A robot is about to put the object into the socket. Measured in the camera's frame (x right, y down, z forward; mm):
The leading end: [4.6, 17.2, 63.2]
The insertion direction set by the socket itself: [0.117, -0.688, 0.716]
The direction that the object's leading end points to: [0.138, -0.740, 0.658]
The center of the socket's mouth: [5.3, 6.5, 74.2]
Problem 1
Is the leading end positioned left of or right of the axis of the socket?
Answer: right
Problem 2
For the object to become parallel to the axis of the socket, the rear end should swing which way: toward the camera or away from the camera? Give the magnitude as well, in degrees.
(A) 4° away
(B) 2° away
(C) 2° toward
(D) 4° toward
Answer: D
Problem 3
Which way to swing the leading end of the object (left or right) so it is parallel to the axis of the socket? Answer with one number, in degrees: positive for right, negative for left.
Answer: -1
